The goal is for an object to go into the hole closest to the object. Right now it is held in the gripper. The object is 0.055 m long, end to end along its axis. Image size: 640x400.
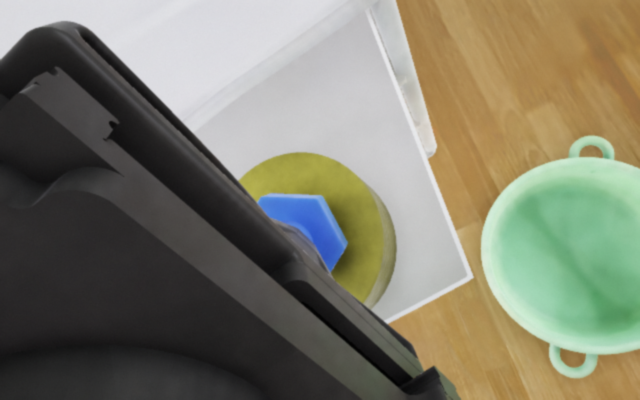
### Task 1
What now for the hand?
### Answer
Swing the object's rear end 14° up in the image and 13° farther from the camera, pivoting on its leading end. Move the object 5.9 mm farther from the camera. Then push it straight in.
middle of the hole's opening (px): (291, 242)
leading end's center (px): (295, 240)
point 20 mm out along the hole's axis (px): (273, 238)
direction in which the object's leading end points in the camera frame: [0.17, -0.11, 0.98]
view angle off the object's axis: 18°
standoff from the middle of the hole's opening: 9.1 mm
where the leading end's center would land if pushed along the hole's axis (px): (302, 241)
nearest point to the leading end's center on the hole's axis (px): (283, 240)
